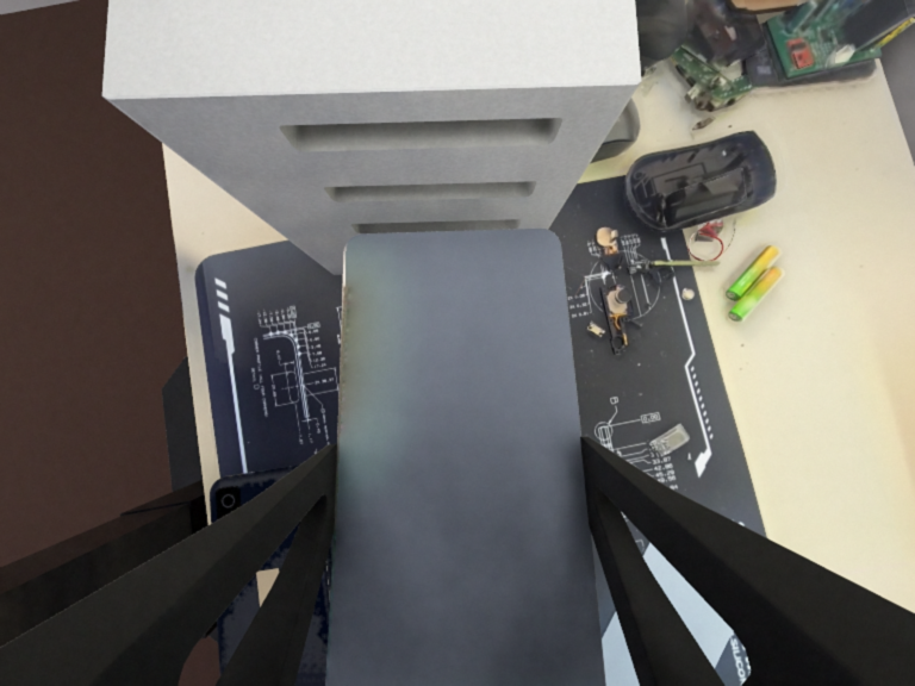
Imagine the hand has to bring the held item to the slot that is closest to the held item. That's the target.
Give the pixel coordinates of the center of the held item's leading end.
x=452, y=235
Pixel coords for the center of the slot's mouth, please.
x=431, y=192
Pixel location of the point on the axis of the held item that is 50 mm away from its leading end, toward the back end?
x=456, y=369
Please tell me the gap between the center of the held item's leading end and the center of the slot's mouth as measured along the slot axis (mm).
19.4 mm
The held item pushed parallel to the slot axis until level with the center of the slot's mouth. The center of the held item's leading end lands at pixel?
x=451, y=185
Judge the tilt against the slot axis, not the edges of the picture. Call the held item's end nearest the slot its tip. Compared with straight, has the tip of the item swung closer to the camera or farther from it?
farther
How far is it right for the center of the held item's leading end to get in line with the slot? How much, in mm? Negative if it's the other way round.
-7.7
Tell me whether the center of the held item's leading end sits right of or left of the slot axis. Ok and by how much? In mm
right, 7.7 mm
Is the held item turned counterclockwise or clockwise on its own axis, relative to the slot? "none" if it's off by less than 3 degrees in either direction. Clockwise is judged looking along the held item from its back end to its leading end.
none
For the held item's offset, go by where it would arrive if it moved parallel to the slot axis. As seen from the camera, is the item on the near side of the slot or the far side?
near
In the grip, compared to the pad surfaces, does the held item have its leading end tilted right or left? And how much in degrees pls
0.0 degrees
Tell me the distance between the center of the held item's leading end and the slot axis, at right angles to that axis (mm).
8.9 mm
